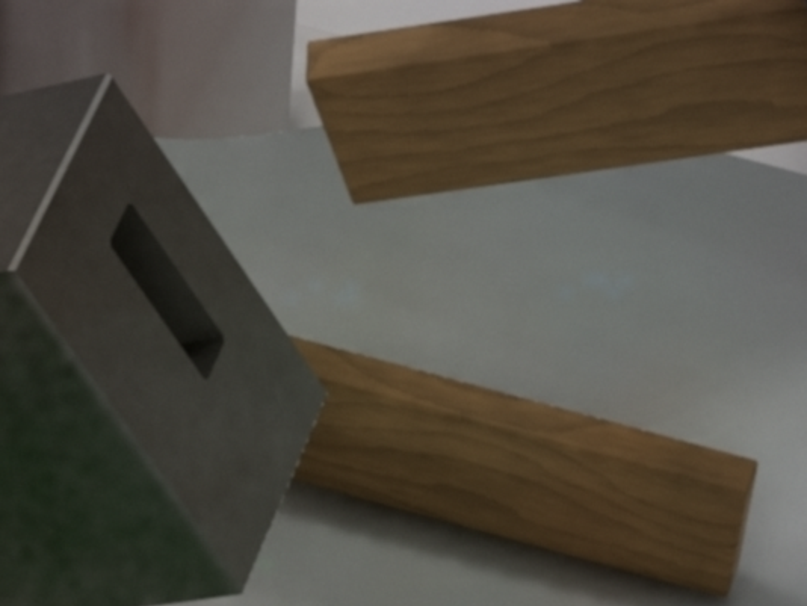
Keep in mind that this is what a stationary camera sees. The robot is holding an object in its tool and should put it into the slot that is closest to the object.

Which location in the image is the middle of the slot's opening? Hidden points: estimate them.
(168, 292)
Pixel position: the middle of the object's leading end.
(329, 124)
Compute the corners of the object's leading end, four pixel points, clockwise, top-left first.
(305, 38), (353, 165), (352, 208), (304, 81)
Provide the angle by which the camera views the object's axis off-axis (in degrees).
78
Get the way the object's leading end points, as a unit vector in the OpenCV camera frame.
[-0.97, 0.13, 0.22]
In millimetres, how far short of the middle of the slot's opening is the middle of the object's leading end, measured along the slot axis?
30.1 mm
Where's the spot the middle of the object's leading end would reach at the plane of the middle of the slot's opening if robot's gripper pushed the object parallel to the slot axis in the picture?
(130, 165)
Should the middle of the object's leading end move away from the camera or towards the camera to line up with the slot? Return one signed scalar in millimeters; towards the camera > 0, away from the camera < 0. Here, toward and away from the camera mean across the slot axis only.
-2.7
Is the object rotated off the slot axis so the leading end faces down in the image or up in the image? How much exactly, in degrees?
3° up
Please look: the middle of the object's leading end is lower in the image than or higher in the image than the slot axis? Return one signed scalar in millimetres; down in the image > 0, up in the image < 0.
-16.5
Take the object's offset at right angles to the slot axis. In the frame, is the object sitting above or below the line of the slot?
Above
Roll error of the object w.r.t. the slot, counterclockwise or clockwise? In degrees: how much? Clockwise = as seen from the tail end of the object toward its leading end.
10° counterclockwise
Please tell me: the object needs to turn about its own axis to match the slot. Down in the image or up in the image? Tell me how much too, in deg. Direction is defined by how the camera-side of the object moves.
10° up
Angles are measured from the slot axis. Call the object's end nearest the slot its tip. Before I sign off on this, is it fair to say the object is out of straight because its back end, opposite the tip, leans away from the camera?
Yes
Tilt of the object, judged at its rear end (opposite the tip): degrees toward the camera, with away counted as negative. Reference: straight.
-21°
